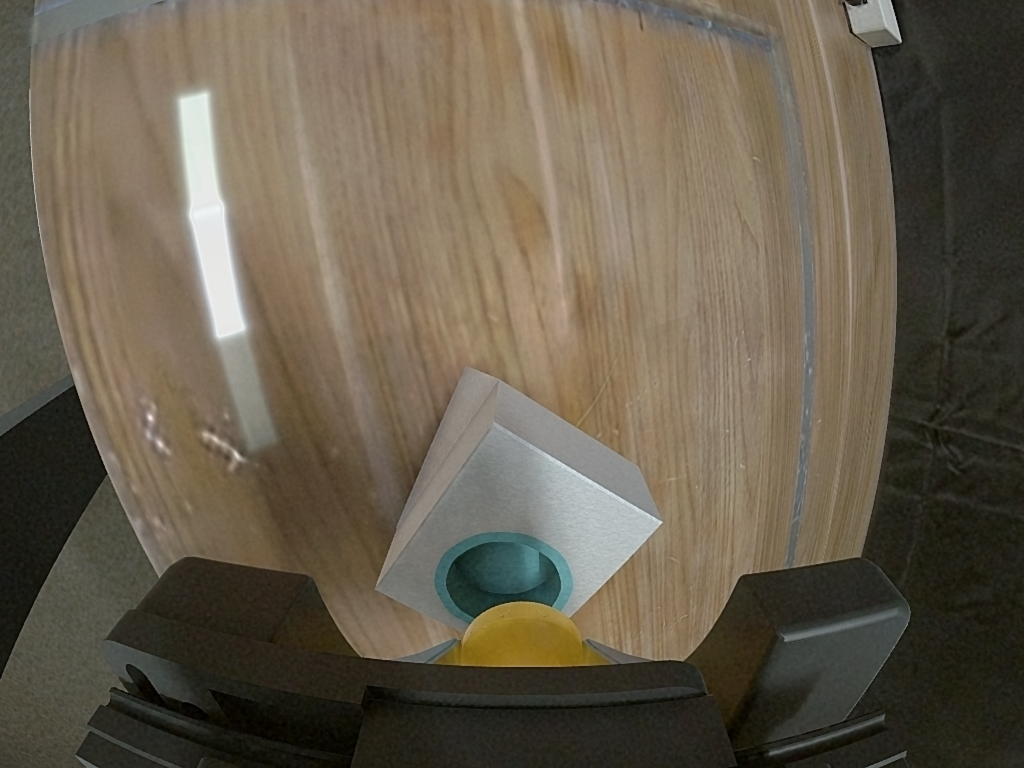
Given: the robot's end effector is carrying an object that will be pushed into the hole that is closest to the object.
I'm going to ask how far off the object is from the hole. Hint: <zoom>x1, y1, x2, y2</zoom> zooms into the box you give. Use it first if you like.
<zoom>360, 468, 660, 768</zoom>
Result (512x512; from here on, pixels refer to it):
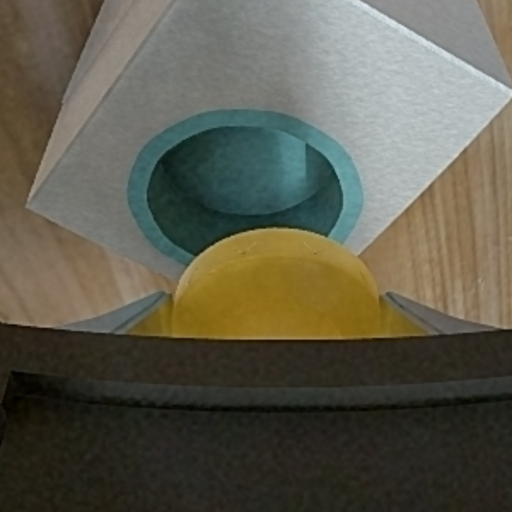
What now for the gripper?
Tilt the object's back end 13 degrees further from the camera, pivoting on its leading end. Shift the object 7.2 mm to the left and 7.3 mm nearer to the camera. Then slide it straight in.
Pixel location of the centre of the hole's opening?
(244, 202)
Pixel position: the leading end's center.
(276, 311)
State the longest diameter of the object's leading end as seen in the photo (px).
205 px
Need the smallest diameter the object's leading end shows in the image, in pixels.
157 px
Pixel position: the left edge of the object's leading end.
(174, 307)
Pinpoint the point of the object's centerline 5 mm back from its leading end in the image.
(277, 326)
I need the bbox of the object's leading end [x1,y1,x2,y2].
[174, 227, 379, 384]
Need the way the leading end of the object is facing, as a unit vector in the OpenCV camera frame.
[0.02, -0.10, 0.99]
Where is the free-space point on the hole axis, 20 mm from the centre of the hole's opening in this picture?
(241, 268)
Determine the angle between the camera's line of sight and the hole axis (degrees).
42 degrees
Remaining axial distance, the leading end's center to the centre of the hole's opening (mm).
25.2 mm
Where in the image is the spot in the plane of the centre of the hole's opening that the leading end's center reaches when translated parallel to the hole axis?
(277, 226)
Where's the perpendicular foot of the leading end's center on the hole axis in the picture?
(240, 287)
